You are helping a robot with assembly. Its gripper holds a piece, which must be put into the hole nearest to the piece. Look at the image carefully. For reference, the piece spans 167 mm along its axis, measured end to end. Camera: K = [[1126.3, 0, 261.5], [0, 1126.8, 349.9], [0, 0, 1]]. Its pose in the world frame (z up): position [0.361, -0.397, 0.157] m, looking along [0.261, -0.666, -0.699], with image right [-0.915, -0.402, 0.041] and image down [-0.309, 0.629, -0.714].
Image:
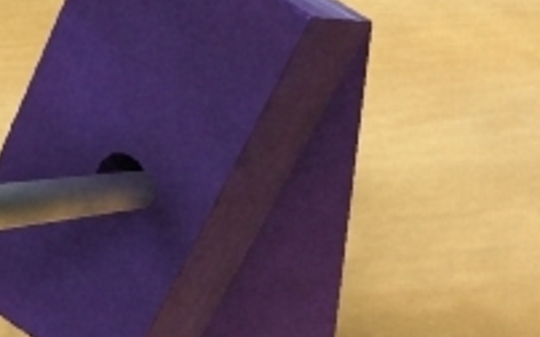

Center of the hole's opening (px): (121, 181)
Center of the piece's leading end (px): (144, 188)
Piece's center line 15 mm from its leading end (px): (73, 198)
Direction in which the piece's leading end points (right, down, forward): [0.45, -0.20, 0.87]
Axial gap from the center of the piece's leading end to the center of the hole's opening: 2 mm
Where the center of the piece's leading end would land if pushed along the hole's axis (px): (149, 187)
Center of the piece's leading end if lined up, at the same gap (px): (115, 183)
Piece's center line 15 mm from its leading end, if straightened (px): (87, 203)

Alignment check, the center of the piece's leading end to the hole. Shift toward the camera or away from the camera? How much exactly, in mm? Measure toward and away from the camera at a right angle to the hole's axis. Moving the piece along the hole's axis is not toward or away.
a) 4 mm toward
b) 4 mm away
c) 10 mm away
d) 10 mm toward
b

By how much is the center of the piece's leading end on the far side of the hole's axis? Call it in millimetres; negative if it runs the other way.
-4

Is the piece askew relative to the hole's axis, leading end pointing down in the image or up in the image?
Down

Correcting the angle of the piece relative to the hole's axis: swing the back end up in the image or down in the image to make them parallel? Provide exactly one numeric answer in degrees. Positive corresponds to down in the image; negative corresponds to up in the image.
4

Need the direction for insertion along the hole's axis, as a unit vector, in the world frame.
[0.00, -0.90, -0.45]

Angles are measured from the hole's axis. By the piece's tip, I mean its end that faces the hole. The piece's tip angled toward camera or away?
toward

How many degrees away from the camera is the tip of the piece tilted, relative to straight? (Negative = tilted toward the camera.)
-6°

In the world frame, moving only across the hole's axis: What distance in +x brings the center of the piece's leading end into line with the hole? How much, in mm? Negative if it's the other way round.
4

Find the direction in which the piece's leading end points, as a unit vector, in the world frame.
[-0.12, -0.88, -0.45]

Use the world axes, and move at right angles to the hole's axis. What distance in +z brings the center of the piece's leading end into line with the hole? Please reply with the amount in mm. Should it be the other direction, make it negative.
0
